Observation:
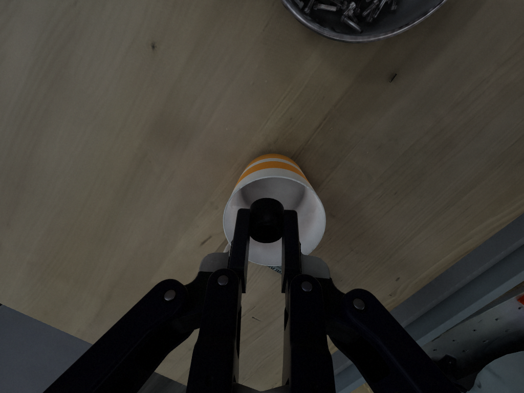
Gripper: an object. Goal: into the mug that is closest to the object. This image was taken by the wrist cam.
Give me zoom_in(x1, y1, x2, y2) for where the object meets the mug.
zoom_in(160, 10, 440, 290)
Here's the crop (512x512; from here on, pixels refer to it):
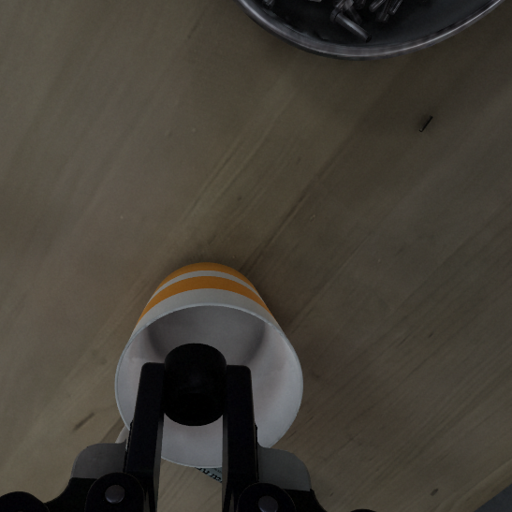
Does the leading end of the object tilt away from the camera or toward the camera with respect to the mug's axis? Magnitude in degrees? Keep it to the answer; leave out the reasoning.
Toward, 20 degrees
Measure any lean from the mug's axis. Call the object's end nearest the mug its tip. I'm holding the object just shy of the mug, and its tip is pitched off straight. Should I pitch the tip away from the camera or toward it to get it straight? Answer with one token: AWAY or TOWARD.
AWAY
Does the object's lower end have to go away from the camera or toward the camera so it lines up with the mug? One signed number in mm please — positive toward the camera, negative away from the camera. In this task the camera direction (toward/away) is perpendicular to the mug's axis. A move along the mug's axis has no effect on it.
-20
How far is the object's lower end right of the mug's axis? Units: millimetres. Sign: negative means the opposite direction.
-4
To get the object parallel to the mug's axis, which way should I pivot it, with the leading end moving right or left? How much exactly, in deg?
Left, 2 degrees
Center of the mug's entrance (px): (208,392)
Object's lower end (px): (195,366)
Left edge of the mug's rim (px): (117,394)
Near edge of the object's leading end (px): (193,342)
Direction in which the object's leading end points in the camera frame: [0.04, -0.67, 0.74]
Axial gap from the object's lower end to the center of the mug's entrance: 18 mm
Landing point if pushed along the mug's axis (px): (195,344)
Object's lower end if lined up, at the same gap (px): (209,417)
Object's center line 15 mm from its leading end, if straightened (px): (194,388)
